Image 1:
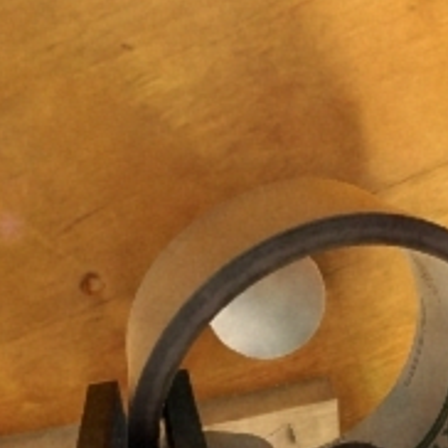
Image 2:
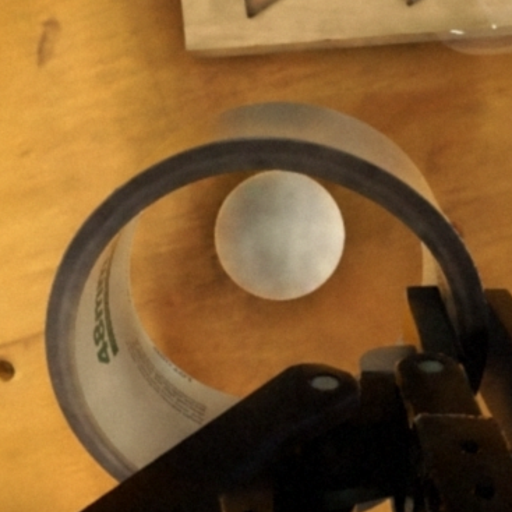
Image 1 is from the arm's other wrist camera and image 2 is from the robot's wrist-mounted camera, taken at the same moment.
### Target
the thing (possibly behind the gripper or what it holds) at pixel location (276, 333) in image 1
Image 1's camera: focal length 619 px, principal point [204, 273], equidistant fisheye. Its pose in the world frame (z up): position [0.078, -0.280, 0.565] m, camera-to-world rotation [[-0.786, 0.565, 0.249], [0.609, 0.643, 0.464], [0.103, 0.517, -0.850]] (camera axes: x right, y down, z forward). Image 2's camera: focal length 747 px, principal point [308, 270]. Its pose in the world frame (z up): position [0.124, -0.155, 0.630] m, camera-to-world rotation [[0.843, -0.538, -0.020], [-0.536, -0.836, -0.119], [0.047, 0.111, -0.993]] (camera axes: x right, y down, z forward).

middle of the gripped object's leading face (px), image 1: [292, 340]
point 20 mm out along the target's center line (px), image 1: [290, 375]
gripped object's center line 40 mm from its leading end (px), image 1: [340, 410]
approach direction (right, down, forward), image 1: [-0.10, -0.52, 0.85]
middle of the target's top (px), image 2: [280, 239]
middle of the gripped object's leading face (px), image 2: [273, 270]
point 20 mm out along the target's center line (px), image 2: [281, 245]
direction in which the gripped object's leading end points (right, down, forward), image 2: [0.01, -0.35, 0.94]
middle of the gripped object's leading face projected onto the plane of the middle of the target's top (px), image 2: [273, 265]
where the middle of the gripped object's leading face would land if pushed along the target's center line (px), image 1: [282, 312]
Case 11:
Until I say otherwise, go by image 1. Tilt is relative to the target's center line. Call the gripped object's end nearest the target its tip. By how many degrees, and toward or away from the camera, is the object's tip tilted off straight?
13 degrees, away from the camera.
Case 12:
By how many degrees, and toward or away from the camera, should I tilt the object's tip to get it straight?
13 degrees, toward the camera.
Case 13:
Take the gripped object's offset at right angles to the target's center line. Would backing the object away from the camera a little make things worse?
No
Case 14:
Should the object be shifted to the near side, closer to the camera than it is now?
No
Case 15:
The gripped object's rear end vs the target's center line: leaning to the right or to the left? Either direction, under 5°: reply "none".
right
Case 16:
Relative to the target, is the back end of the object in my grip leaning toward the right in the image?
Yes
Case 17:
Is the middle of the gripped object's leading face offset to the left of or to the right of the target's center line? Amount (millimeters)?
right, 4 mm
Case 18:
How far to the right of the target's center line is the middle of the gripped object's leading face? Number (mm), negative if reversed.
4
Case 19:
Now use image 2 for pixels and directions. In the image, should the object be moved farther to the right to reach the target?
Yes
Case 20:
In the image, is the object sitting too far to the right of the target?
No
